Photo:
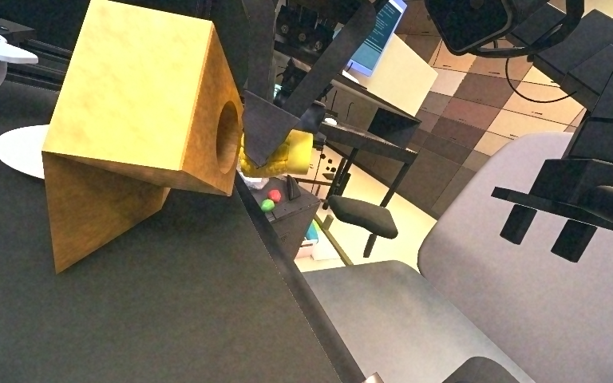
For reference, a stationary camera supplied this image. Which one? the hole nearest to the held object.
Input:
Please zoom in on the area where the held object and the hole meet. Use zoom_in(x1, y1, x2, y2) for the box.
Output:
zoom_in(190, 60, 350, 220)
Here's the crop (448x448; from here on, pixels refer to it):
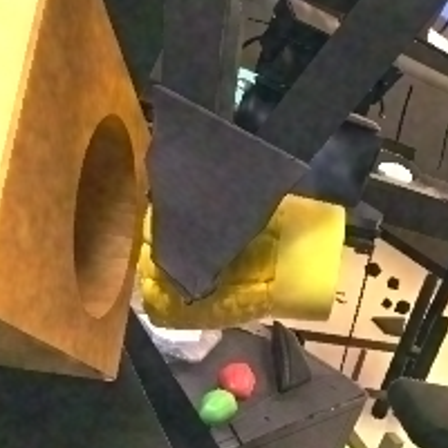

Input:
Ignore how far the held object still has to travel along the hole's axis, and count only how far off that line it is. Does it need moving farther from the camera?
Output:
No.

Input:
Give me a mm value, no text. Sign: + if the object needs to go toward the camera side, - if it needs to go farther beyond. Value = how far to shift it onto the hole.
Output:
9.9

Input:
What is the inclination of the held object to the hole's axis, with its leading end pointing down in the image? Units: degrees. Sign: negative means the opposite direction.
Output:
+1
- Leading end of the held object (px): [159, 239]
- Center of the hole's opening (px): [109, 219]
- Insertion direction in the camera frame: [-0.99, -0.14, -0.08]
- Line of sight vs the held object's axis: 78°
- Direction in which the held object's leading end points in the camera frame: [-0.99, -0.13, -0.08]
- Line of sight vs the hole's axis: 74°

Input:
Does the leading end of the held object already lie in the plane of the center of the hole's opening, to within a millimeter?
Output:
No
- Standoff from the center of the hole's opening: 8.1 mm
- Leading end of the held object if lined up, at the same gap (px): [150, 225]
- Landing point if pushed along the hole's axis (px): [121, 233]
